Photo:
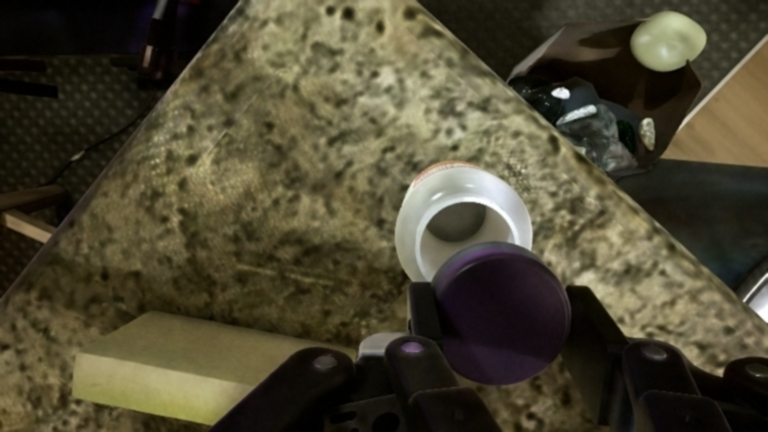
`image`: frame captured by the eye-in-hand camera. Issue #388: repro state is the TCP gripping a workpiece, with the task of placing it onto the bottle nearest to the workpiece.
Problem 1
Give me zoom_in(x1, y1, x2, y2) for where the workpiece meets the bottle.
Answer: zoom_in(330, 92, 670, 432)
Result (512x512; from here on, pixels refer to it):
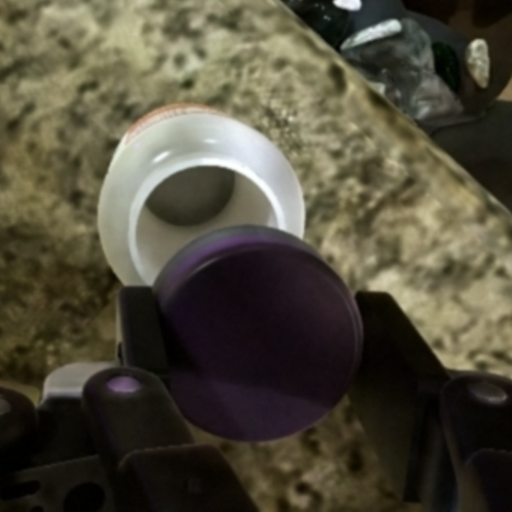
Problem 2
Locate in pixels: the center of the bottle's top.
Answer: (206, 235)
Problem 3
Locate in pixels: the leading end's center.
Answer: (244, 320)
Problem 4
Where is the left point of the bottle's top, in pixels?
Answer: (127, 234)
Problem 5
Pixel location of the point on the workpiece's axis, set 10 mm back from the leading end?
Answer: (253, 340)
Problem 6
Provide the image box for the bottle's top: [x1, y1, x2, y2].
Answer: [129, 158, 286, 311]
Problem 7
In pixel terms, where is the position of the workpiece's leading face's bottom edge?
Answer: (240, 412)
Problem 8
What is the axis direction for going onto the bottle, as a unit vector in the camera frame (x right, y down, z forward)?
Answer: [0.07, -0.13, 0.99]
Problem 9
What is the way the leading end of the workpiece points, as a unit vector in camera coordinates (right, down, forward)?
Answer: [0.00, -0.22, 0.98]
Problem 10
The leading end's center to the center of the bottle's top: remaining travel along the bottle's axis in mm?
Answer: Can't tell exactly from nearly end-on: about 15 to 35 mm. A look from the side would settle it.
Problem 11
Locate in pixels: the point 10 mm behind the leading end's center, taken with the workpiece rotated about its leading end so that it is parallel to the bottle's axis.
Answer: (249, 335)
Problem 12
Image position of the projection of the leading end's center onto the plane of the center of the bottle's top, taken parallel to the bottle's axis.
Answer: (234, 296)
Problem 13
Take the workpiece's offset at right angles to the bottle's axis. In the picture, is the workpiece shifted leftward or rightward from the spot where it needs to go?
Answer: It's shifted rightward.
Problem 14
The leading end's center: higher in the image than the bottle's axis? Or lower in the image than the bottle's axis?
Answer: Lower
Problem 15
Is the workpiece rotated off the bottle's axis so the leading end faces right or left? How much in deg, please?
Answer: 4 degrees left
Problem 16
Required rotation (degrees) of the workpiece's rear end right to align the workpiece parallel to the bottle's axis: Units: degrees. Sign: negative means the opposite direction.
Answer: -4
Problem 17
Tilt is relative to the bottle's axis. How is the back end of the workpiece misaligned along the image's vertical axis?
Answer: Tilted down
